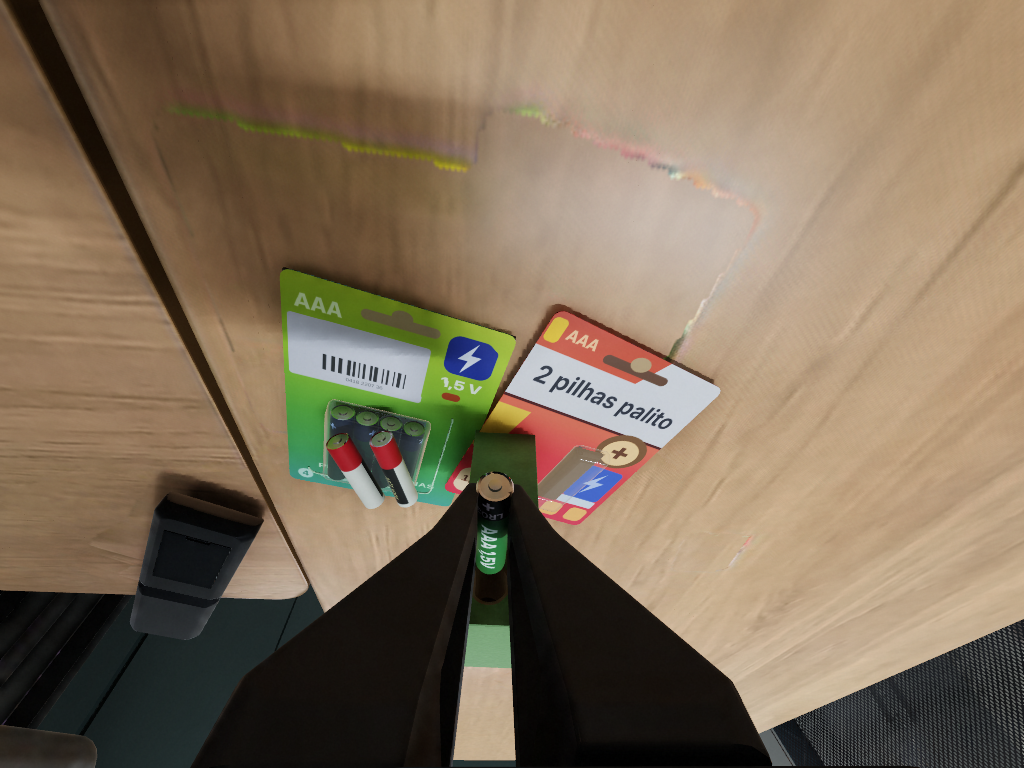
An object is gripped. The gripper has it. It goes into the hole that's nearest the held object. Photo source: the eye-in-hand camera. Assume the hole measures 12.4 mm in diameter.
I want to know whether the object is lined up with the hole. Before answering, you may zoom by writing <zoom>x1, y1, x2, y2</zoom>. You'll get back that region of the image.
<zoom>430, 500, 580, 650</zoom>
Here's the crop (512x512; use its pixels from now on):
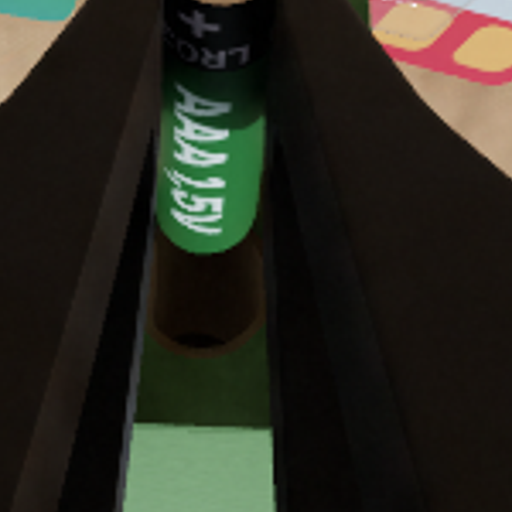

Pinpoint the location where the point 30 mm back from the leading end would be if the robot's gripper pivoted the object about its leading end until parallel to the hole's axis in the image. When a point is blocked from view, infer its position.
(219, 31)

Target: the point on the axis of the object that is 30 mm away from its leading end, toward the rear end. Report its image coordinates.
(216, 43)

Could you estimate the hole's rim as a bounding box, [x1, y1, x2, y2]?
[139, 218, 266, 348]

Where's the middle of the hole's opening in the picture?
(203, 280)

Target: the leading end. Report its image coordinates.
(206, 204)

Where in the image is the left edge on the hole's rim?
(139, 276)

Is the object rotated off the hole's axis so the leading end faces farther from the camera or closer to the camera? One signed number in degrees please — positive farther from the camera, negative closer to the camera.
+2.2

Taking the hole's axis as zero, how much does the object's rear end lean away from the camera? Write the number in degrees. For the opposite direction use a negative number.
-2.2

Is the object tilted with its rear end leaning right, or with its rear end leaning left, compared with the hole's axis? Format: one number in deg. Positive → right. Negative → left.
-0.4

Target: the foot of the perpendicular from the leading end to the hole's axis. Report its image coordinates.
(204, 268)

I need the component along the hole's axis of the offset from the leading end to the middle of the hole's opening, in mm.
2.5 mm

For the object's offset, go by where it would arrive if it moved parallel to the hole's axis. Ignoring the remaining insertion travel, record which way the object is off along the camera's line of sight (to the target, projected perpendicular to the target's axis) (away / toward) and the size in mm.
Away, 6.4 mm

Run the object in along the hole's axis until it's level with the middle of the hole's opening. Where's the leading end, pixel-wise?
(205, 216)

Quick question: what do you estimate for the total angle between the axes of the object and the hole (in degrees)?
2.2°
